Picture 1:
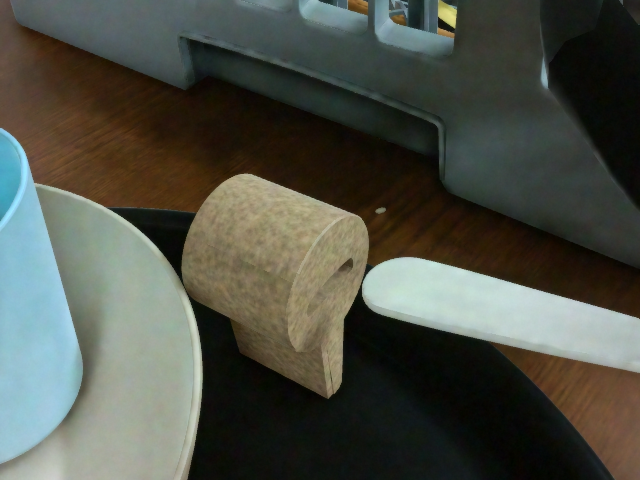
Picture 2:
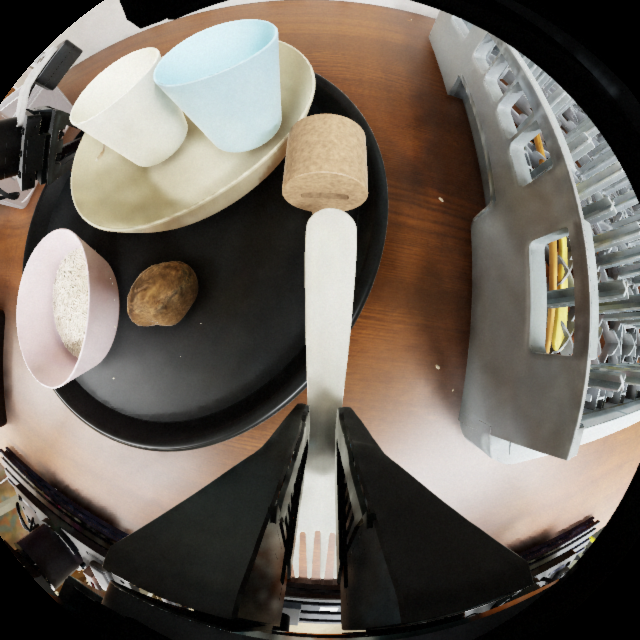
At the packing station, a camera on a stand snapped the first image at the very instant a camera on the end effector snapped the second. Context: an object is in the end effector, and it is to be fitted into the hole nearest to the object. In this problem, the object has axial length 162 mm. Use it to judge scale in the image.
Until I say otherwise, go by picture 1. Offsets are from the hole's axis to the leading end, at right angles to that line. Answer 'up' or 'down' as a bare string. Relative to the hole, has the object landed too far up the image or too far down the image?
up
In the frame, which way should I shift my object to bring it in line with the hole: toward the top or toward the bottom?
bottom
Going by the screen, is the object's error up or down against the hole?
The error is up on the screen.
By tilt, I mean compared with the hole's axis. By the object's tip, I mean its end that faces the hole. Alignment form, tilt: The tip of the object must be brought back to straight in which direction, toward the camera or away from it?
The tip must be brought back 8° toward the camera.
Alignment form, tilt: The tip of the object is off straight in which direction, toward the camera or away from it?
The tip is off straight by 8° away from the camera.
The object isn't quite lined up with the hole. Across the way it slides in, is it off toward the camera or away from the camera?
toward
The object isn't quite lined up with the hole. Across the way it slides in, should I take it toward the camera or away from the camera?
away
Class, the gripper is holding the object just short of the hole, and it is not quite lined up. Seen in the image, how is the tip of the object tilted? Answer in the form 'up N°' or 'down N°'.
down 6°
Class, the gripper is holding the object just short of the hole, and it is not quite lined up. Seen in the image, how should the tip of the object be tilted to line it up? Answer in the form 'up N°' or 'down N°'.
up 6°
